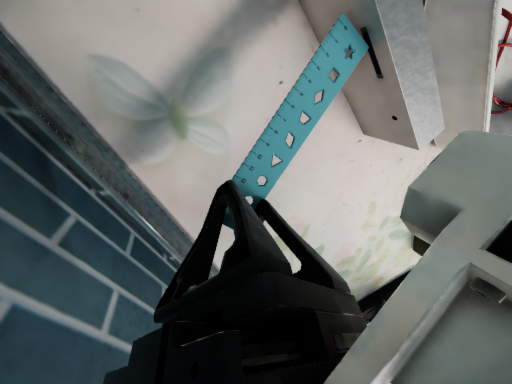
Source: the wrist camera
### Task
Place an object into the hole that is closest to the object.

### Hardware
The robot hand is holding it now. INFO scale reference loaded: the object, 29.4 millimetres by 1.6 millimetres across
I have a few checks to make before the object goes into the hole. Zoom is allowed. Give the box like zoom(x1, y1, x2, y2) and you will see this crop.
zoom(210, 0, 410, 200)
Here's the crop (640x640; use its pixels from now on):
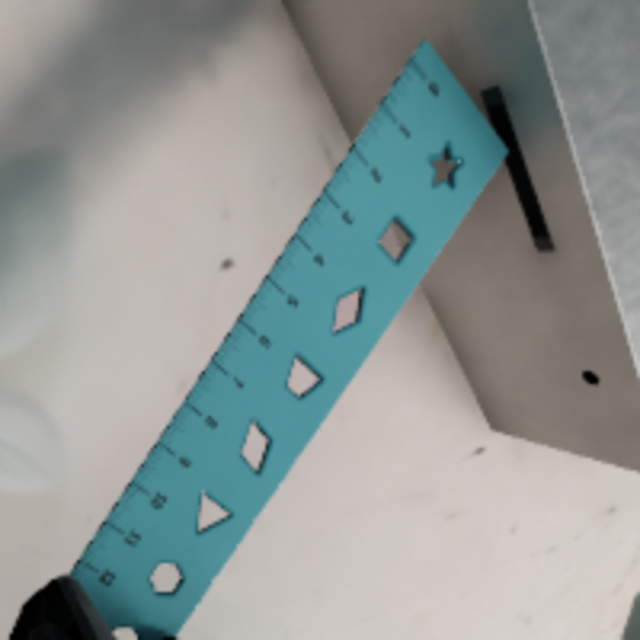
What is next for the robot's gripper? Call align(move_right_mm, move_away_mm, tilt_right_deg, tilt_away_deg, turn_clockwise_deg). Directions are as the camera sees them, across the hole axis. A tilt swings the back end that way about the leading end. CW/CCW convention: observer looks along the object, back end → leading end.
align(19.7, 6.9, -11, 4, 9)
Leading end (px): (466, 97)
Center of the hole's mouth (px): (519, 175)
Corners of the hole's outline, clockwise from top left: (487, 107), (503, 102), (549, 238), (534, 238)
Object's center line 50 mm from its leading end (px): (327, 304)
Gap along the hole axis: 3.4 mm
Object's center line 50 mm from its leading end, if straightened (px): (291, 279)
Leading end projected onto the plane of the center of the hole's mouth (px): (479, 84)
